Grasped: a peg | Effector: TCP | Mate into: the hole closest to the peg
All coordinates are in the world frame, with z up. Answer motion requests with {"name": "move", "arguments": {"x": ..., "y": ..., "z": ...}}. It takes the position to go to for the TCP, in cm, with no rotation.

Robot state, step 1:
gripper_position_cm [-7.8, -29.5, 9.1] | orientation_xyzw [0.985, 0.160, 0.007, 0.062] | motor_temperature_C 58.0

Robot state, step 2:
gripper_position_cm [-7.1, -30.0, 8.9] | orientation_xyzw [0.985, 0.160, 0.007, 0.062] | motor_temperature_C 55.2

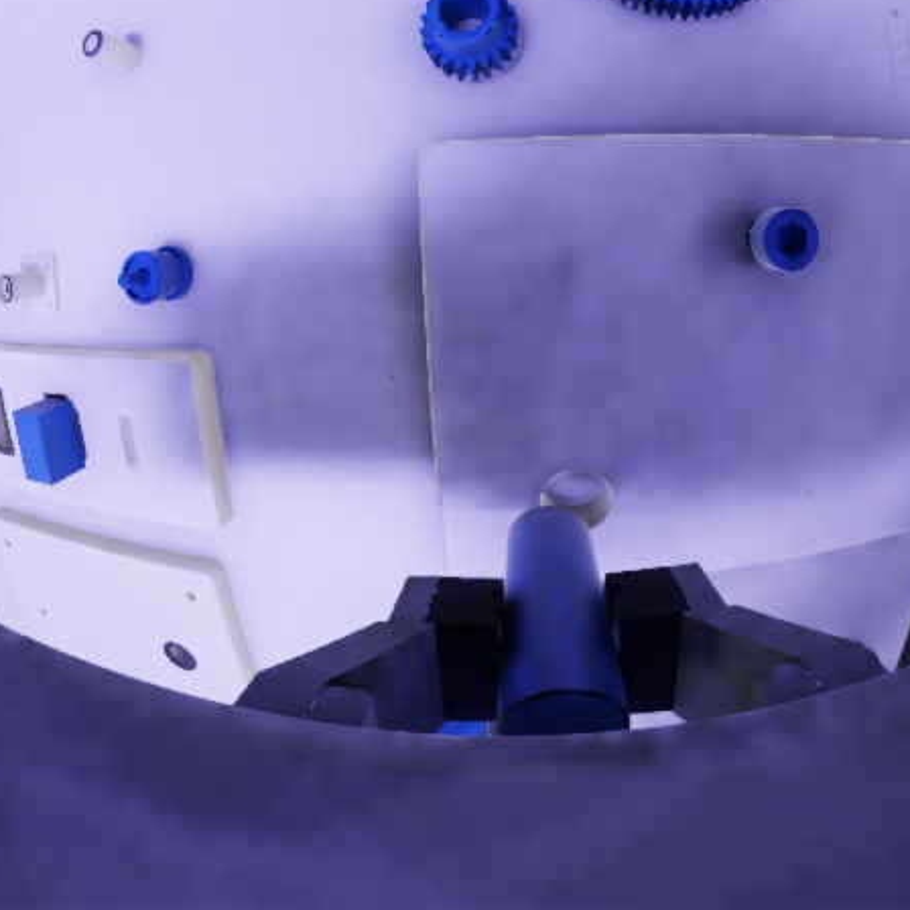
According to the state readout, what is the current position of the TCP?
[-7.1, -30.0, 8.9]

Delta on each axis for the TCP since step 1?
[0.7, -0.5, -0.2]

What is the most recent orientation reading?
[0.985, 0.160, 0.007, 0.062]

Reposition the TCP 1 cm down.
{"name": "move", "arguments": {"x": -7.1, "y": -30.0, "z": 7.9}}
